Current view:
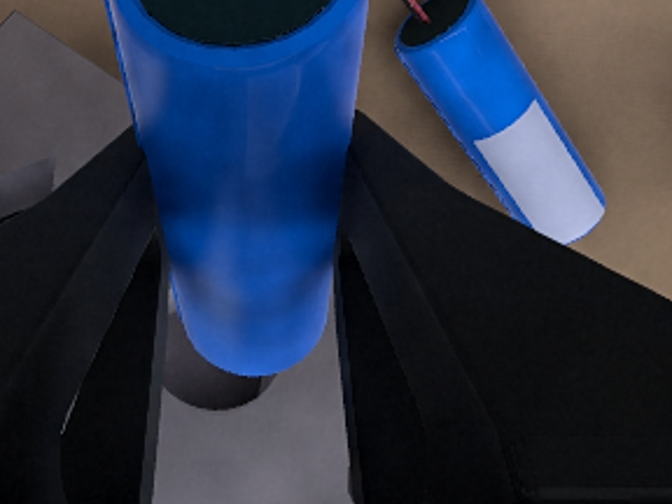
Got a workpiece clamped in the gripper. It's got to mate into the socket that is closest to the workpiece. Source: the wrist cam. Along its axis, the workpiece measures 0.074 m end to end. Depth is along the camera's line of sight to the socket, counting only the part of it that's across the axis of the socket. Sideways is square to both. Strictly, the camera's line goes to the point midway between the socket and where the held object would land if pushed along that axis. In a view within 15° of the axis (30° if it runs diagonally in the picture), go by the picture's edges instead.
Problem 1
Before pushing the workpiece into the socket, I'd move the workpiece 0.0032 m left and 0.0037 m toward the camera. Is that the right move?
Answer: No. That move goes the wrong way. Tilt the workpiece's back end 13 degrees right, pivoting on its leading end. Move the workpiece 0.0032 m left and 0.0037 m away from the camera. Then guide it straight in.
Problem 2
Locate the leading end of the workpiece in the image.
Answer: (252, 312)
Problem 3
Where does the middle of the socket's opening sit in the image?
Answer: (213, 341)
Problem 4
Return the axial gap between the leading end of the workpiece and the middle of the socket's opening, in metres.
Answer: 0.0331
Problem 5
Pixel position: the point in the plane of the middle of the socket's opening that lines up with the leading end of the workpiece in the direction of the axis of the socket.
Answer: (218, 366)
